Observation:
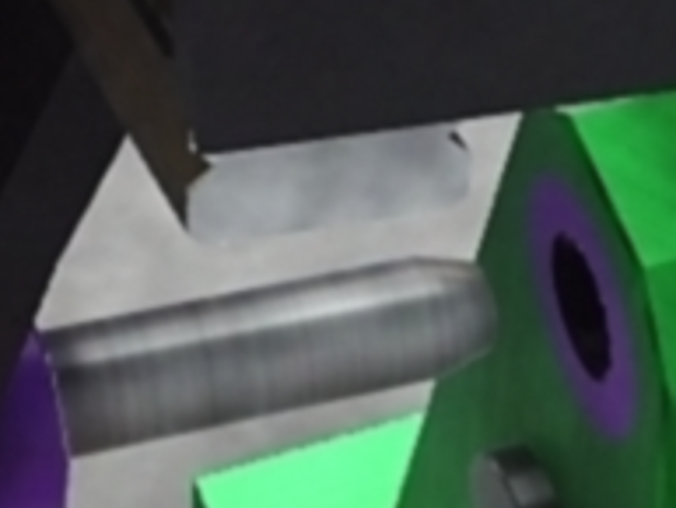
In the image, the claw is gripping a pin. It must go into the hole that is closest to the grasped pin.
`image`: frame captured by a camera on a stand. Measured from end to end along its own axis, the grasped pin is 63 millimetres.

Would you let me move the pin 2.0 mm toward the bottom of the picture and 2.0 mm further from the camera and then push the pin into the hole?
No. Tilt the pin's rear end 4.7° toward the bottom of the picture and 3.9° further from the camera, pivoting on its leading end. Then make that move, and slide it straight in.
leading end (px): (482, 305)
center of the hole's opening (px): (582, 307)
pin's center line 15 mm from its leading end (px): (257, 352)
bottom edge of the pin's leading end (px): (494, 355)
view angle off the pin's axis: 71.7°
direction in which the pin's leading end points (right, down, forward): [0.89, -0.23, 0.39]
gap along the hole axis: 6.9 mm
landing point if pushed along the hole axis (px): (582, 274)
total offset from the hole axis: 2.8 mm
